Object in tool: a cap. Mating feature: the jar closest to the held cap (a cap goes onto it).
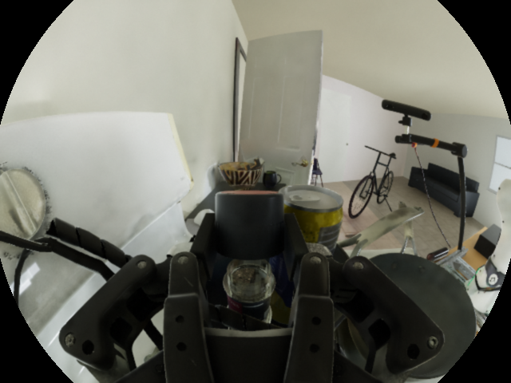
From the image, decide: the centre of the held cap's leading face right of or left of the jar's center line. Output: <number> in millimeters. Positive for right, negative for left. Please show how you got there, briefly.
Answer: Lower end at (249, 246), jar at (249, 269)
Gap along the axis ≈ 26.4 mm
Pushed straight on, it lands at (249, 274)
Its miss has a component of 0.1 px right
Scale that way ≈ 1.39 px/mm
Offset = 0.1 / 1.39 = 0.1 mm
So: 0.1
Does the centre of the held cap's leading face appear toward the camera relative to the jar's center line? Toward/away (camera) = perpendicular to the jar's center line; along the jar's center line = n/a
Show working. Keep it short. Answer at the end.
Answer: Lower end at (249, 246), jar at (249, 269)
Gap along the axis ≈ 26.4 mm
Pushed straight on, it lands at (249, 274)
Its miss has a component of 5.6 px toward the camera
Scale that way ≈ 0.96 px/mm
Offset = 5.6 / 0.96 = 5.8 mm
So: yes
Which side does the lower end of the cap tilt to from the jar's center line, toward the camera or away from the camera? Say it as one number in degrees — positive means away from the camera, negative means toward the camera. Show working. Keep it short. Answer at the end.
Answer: If it were straight, the cap would be seen about 53° from end-on
It's seen about 70° from end-on
Its top leans 70 - 53 = 17° away from the camera, so its lower end points toward the camera
So: -17
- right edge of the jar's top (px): (272, 269)
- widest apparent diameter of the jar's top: 45 px
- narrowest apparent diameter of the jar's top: 31 px
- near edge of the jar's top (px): (249, 286)
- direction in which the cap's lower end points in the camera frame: [0.00, 1.00, 0.06]
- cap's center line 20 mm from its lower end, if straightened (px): (250, 218)
